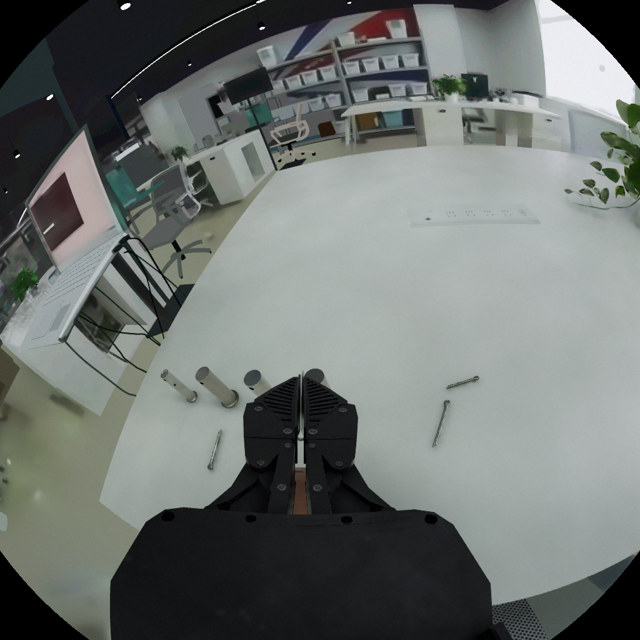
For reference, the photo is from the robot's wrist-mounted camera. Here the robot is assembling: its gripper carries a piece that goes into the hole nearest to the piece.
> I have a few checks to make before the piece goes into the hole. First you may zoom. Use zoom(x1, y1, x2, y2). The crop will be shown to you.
zoom(230, 370, 340, 480)
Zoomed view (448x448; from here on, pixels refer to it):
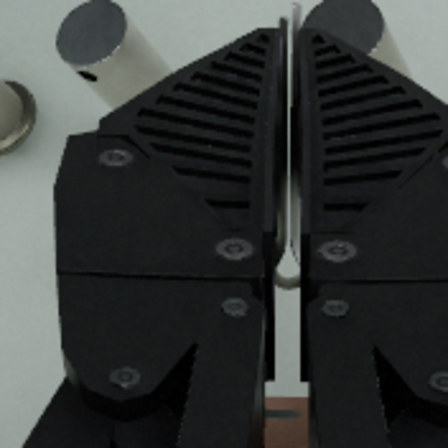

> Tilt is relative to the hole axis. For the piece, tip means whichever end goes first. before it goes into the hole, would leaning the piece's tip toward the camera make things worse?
no
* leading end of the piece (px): (288, 289)
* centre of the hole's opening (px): (272, 414)
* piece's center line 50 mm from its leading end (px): (290, 21)
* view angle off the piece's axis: 75°
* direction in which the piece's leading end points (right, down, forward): [-0.01, 0.98, -0.18]
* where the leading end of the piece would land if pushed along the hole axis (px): (288, 415)
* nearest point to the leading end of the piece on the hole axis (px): (273, 288)
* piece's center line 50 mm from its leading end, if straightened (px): (291, 21)
